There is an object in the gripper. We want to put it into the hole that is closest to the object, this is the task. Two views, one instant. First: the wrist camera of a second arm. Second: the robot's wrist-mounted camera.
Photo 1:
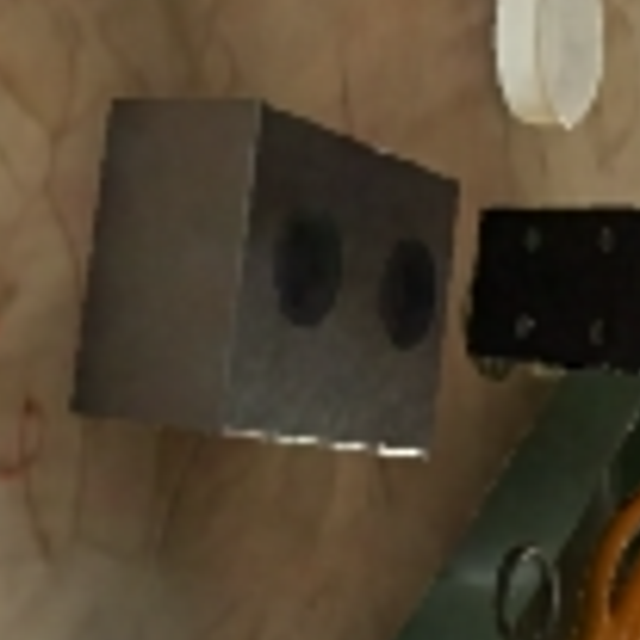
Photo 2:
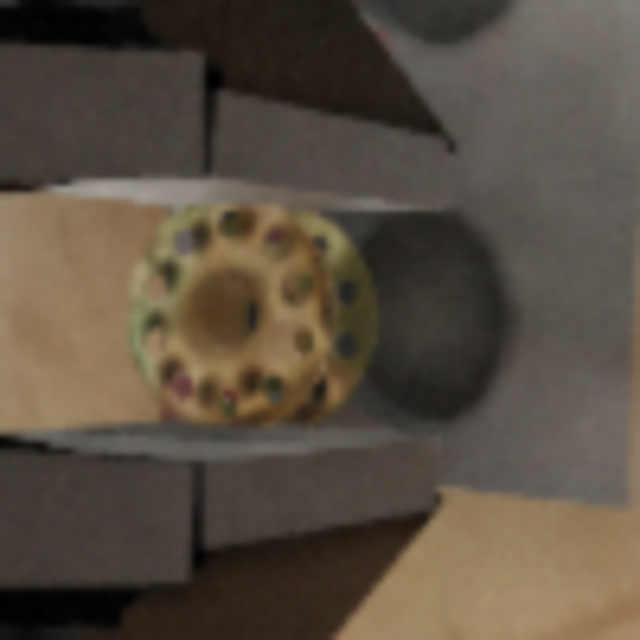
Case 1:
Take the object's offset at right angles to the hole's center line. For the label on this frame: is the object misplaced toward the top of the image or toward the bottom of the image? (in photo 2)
Top
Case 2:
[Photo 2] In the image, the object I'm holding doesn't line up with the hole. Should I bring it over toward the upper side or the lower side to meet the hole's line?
lower
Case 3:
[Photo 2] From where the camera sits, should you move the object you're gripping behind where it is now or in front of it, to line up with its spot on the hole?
In front
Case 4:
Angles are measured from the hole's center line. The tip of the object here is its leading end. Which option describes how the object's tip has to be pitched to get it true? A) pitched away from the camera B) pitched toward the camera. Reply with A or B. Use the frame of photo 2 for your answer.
B
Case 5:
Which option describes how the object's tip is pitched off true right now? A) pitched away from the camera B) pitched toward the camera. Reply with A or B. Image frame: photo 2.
A
